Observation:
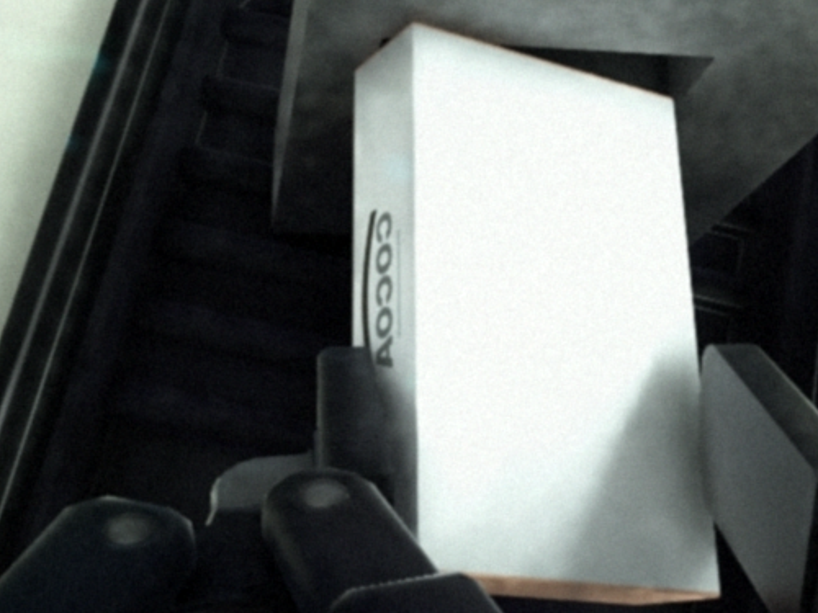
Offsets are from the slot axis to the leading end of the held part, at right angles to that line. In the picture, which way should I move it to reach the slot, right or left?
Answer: right
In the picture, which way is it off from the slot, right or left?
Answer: left
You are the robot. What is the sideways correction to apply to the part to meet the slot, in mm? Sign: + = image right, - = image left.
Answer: +2.7 mm
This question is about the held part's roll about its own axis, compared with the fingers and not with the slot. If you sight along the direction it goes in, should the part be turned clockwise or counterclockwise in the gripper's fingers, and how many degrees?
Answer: Counterclockwise, 28 degrees
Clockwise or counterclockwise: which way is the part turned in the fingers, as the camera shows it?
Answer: clockwise
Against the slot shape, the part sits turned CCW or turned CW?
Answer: CW
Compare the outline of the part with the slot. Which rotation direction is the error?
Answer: Clockwise
